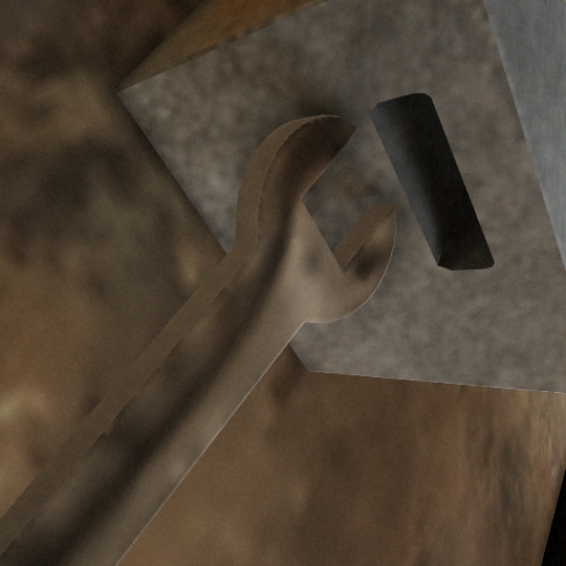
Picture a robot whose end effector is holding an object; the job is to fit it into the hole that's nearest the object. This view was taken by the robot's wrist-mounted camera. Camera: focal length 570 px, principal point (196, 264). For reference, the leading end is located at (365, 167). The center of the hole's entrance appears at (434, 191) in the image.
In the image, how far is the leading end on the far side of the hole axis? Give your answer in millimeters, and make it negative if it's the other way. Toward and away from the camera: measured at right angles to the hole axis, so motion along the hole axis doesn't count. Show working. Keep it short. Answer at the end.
Leading end at (365, 167), hole at (434, 191)
Gap along the axis ≈ 1.1 mm
Pushed straight in, it lands at (367, 163)
Its miss has a component of 3.6 px towards the camera
Scale that way ≈ 5.12 px/mm
Offset = 3.6 / 5.12 = 0.7 mm
Answer: -0.7

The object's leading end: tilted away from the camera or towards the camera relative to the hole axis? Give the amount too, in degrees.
7° towards

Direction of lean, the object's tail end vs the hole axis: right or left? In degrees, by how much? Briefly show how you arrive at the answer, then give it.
Leading end at (365, 167)
50 mm back along its center line: (159, 428)
If it were straight, that would be at (220, 452)
The difference has a component of 72.4 px left
At about 8.78 px/mm, that's 72.4 / 8.78 = 8.2 mm
Its tail end leans asin(8.2 / 50) = 9° that way, so its leading end points right
Answer: 9° left

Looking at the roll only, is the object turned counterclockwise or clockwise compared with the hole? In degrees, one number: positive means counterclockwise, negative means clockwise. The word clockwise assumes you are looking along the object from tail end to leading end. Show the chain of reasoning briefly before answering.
Across its leading end, its midline runs from (339, 114) to (388, 215)
Matched to the hole, that would run from (340, 114) to (388, 215)
So it's rolled about 1° counterclockwise
Answer: +1

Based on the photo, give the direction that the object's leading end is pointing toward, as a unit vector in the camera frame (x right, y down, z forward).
[0.61, -0.69, 0.38]

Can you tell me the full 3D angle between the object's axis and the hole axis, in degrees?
12
